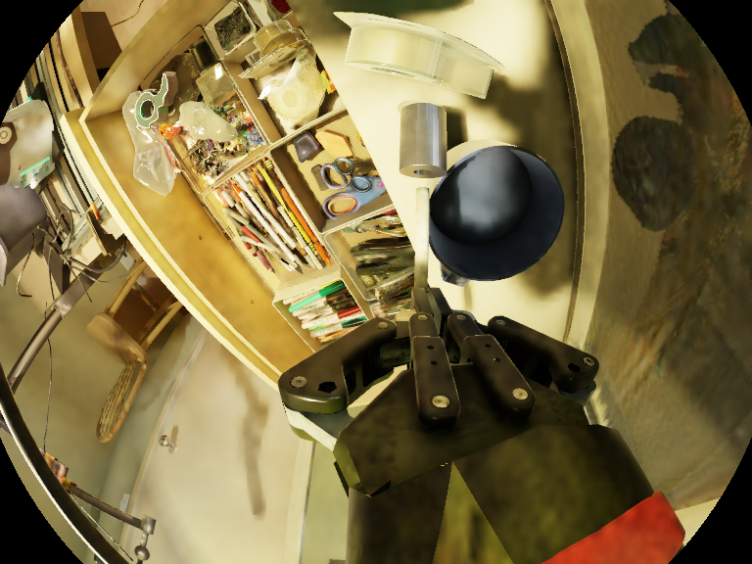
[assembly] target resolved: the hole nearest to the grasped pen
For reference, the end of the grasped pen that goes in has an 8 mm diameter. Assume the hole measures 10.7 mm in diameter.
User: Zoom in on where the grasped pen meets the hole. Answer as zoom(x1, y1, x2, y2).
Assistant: zoom(370, 140, 470, 240)
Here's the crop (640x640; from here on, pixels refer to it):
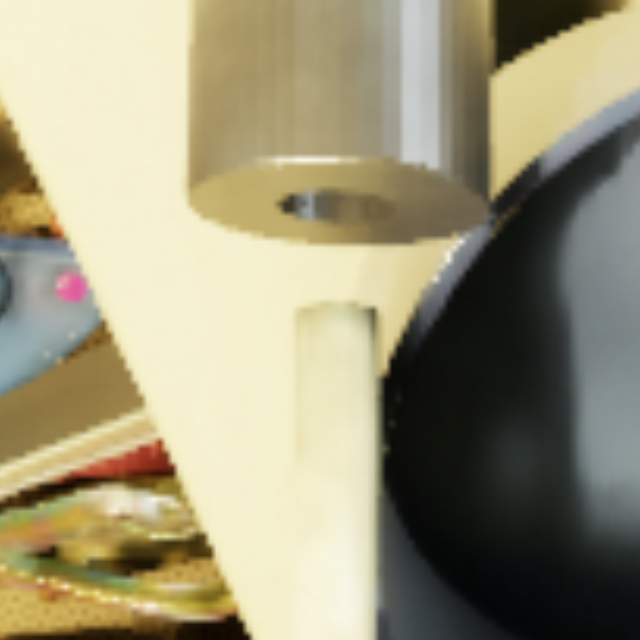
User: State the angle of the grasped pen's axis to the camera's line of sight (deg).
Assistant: 79.2
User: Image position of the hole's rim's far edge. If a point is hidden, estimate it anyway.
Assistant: (338, 223)
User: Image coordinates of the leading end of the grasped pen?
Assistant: (336, 309)
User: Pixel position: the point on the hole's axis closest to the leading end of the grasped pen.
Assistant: (336, 287)
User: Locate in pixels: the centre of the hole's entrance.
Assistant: (338, 207)
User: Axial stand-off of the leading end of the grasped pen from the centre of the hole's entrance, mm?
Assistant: 7 mm
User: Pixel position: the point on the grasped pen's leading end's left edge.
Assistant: (293, 308)
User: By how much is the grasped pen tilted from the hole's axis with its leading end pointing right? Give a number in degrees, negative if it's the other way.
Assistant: -1.4
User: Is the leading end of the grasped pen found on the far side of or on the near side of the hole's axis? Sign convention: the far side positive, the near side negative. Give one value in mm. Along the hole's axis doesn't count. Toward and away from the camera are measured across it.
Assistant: 8
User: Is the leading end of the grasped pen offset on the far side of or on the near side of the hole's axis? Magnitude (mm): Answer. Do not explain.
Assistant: 8 mm to the far side
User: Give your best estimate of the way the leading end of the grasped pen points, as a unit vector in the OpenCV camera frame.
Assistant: [0.01, -0.99, -0.15]
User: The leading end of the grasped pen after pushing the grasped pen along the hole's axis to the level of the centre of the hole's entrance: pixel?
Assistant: (338, 232)
